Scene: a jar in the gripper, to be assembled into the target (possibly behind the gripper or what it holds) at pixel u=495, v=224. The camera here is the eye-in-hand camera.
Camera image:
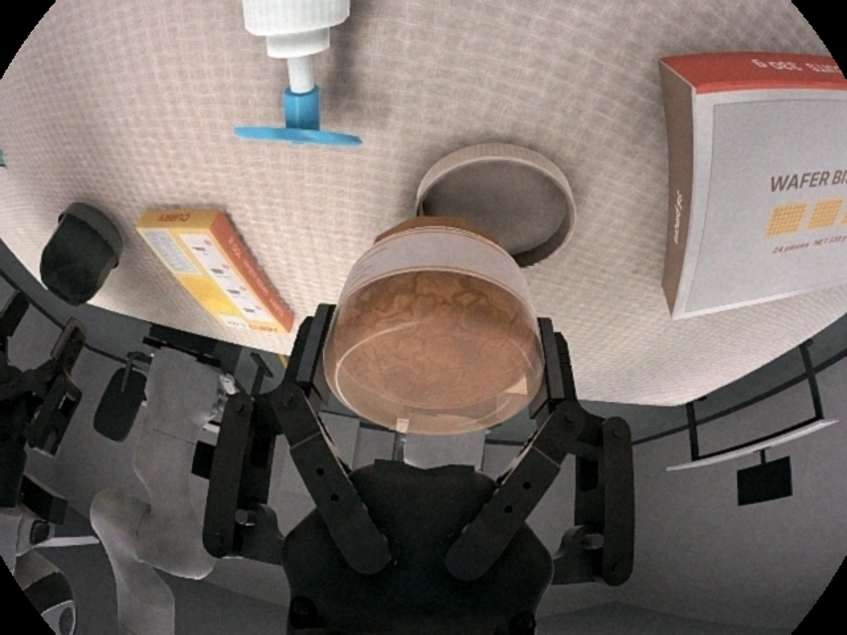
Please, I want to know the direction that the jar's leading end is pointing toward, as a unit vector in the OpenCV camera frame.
[0.06, -0.70, 0.71]
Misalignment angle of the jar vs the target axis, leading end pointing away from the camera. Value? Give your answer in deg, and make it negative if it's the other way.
15.4
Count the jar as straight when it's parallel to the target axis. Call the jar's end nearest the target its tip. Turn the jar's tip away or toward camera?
toward
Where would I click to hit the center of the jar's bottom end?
(437, 283)
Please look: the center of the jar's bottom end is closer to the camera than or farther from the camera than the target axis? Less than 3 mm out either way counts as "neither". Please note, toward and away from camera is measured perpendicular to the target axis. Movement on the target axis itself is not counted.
Farther
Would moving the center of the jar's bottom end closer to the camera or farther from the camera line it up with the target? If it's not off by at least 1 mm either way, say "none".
Closer
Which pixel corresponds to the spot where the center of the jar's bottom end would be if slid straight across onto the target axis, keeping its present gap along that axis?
(497, 268)
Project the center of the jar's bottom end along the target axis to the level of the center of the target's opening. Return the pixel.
(441, 241)
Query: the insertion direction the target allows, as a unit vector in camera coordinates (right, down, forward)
[0.11, -0.87, 0.49]
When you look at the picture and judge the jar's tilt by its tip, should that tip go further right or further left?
The tip should go further right.
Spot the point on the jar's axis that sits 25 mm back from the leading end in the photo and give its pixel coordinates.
(435, 319)
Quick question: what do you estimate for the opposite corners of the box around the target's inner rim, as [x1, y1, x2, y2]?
[419, 160, 570, 271]
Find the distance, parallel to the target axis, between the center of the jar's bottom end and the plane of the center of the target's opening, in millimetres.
28.3 mm
